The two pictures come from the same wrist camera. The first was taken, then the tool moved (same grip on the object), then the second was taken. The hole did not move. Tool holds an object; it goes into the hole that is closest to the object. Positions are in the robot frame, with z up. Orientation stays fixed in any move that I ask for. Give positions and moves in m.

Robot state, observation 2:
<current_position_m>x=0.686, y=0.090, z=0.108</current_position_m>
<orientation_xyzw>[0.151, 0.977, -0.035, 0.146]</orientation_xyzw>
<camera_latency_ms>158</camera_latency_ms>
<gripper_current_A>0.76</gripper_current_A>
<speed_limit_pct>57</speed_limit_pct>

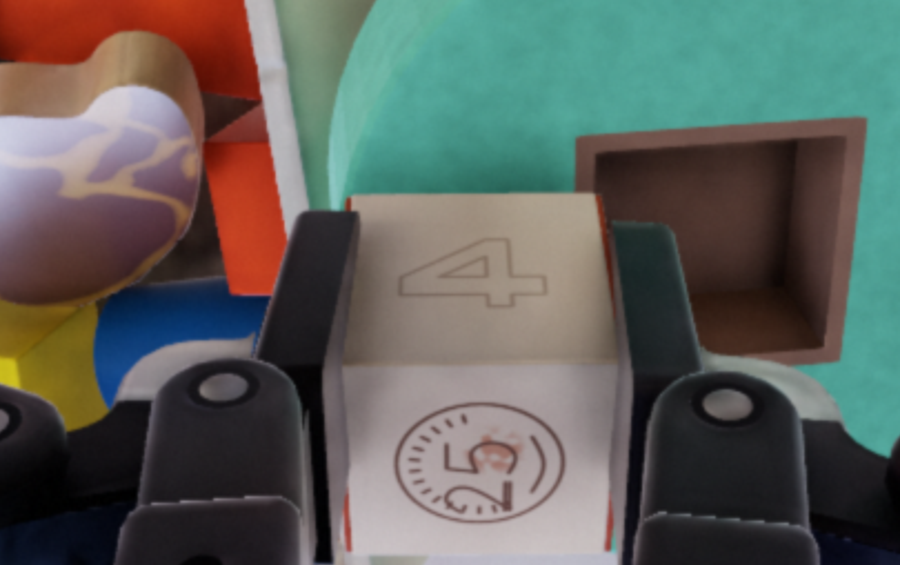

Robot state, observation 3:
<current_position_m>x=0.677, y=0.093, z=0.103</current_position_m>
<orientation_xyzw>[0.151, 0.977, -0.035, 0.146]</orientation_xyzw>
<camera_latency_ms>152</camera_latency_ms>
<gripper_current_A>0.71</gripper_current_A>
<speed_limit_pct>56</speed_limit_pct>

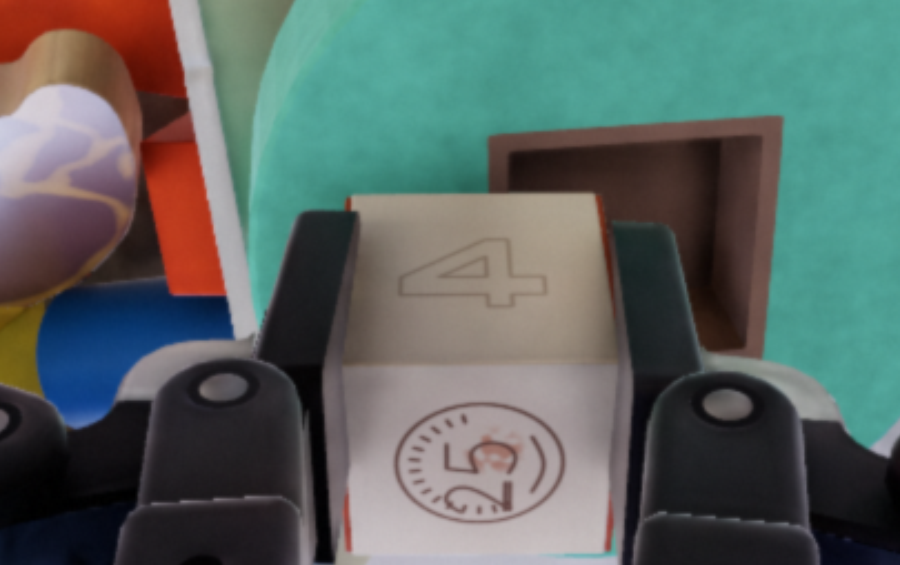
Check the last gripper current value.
0.71 A
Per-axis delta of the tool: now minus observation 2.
x=-0.009, y=0.003, z=-0.005
